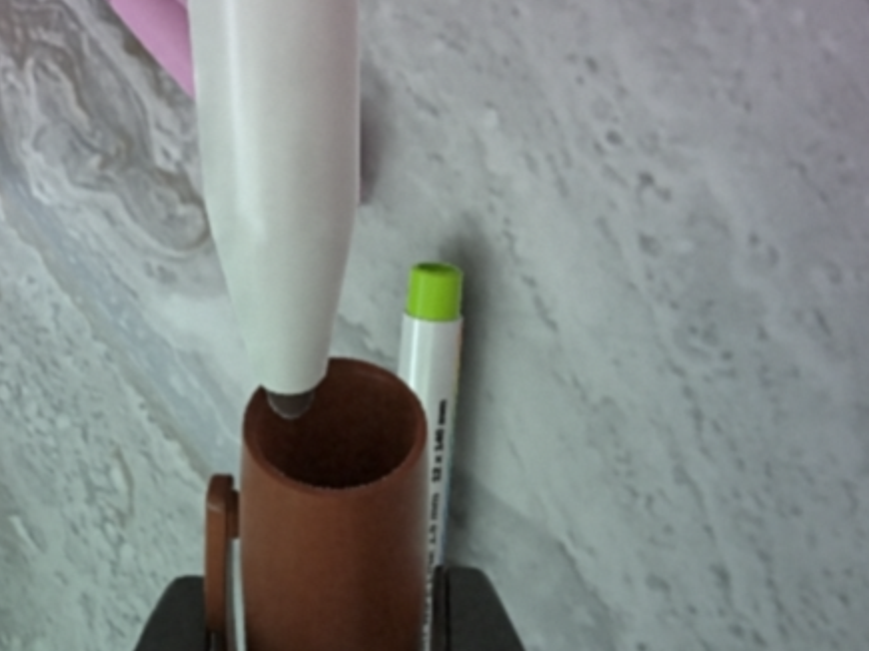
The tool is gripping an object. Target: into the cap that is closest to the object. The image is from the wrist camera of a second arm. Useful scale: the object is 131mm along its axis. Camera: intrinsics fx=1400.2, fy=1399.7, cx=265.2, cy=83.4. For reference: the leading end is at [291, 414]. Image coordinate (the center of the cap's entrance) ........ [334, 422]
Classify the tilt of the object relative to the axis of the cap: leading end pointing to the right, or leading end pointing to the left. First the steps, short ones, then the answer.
Leading end at [291, 414]
20 mm back along its center line: [275, 62]
If it were straight, that would be at [285, 109]
The difference has a component of 11.9 px to the left
At about 21.23 px/mm, that's 11.9 / 21.23 = 0.6 mm
Its rear end leans asin(0.6 / 20) = 2° that way, so its leading end points to the right
=> Right
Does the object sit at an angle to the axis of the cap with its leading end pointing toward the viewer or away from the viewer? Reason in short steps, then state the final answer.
If it were straight, the object would be seen about 43° from end-on
It's seen about 57° from end-on
Its rear end leans 57 - 43 = 14° away from the viewer, so its leading end points toward the viewer
=> Toward
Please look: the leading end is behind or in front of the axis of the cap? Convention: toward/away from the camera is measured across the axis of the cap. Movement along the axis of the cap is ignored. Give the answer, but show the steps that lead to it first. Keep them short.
Leading end at [291, 414], cap at [334, 422]
Gap along the axis ≈ 4.9 mm
Pushed straight in, it lands at [292, 475]
Its miss has a component of 53.8 px toward the viewer
Scale that way ≈ 13.71 px/mm
Offset = 53.8 / 13.71 = 3.9 mm
=> In front
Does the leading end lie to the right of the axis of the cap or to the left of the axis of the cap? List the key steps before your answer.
Leading end at [291, 414], cap at [334, 422]
Gap along the axis ≈ 4.9 mm
Pushed straight in, it lands at [292, 475]
Its miss has a component of 42.4 px to the left
Scale that way ≈ 17.67 px/mm
Offset = 42.4 / 17.67 = 2.4 mm
=> Left
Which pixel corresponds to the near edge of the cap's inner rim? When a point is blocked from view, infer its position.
[336, 487]
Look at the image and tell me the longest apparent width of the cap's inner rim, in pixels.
162 px
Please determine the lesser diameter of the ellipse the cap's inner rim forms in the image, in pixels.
123 px
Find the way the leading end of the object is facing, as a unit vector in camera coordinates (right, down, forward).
[0.05, 0.94, 0.34]
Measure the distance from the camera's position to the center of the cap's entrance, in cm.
8.3 cm
